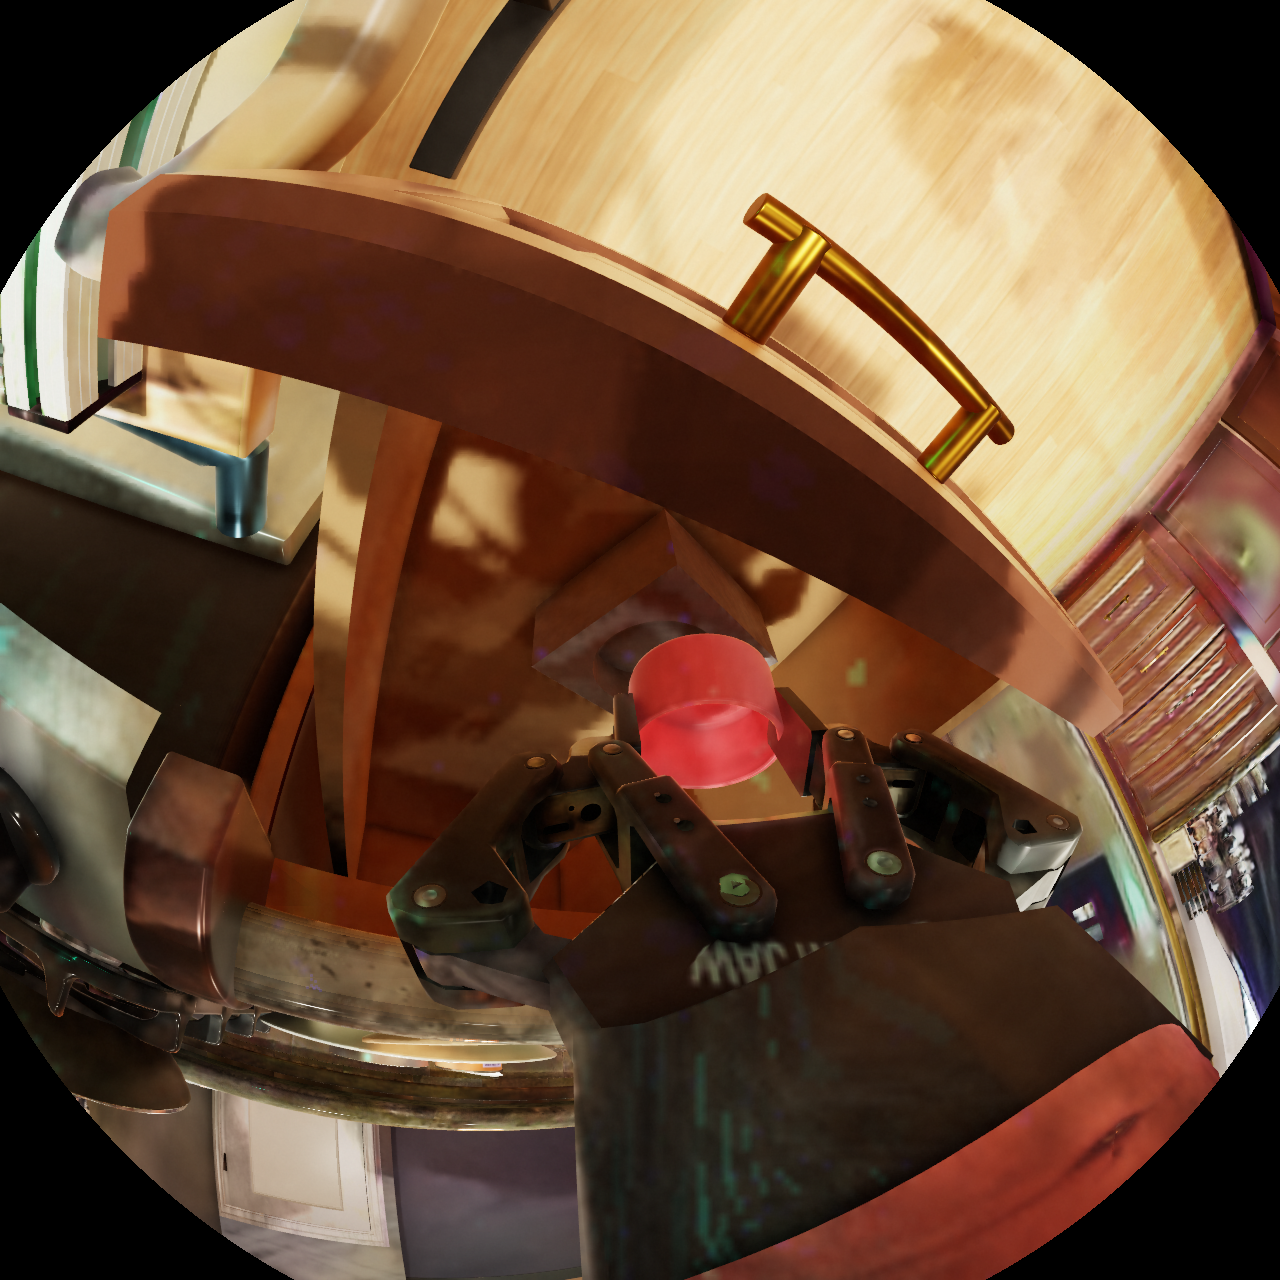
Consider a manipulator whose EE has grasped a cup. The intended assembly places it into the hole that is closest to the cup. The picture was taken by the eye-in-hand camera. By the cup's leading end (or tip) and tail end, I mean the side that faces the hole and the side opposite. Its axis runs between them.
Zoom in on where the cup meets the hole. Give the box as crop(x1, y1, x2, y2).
crop(490, 450, 860, 820)
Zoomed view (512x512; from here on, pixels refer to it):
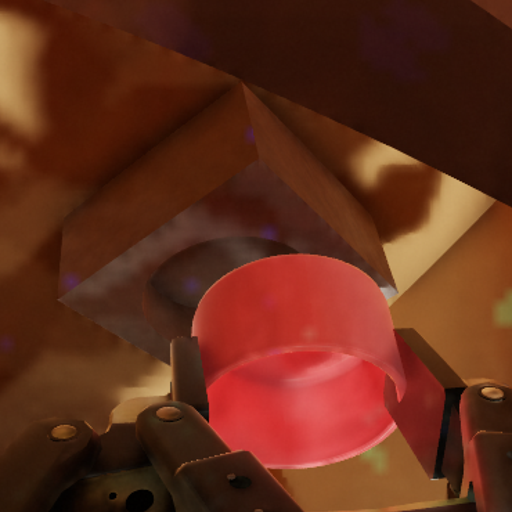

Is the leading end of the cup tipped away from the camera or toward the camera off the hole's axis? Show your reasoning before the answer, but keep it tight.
Leading end at (290, 319)
30 mm back along its center line: (299, 412)
If it were straight, that would be at (309, 415)
The difference has a component of 4.4 px toward the camera
At about 2.01 px/mm, that's 4.4 / 2.01 = 2.2 mm
Its tail end leans asin(2.2 / 30) = 4° that way, so its leading end points away from the camera
Answer: Away

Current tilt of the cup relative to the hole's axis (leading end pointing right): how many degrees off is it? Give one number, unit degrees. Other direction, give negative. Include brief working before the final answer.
Leading end at (290, 319)
30 mm back along its center line: (299, 412)
If it were straight, that would be at (309, 415)
The difference has a component of 10.3 px left
At about 4.13 px/mm, that's 10.3 / 4.13 = 2.5 mm
Its tail end leans asin(2.5 / 30) = 5° that way, so its leading end points right
Answer: 5

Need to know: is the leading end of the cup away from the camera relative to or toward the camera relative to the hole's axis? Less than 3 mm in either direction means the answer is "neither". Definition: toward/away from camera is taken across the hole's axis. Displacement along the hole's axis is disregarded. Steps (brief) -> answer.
Leading end at (290, 319), hole at (231, 299)
Gap along the axis ≈ 24.5 mm
Pushed straight in, it lands at (277, 253)
Its miss has a component of 37.7 px toward the camera
Scale that way ≈ 2.18 px/mm
Offset = 37.7 / 2.18 = 17.3 mm
Answer: Toward
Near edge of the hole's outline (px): (217, 238)
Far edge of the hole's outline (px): (242, 350)
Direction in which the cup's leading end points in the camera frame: [0.01, -0.69, 0.72]
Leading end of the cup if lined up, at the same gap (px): (240, 364)
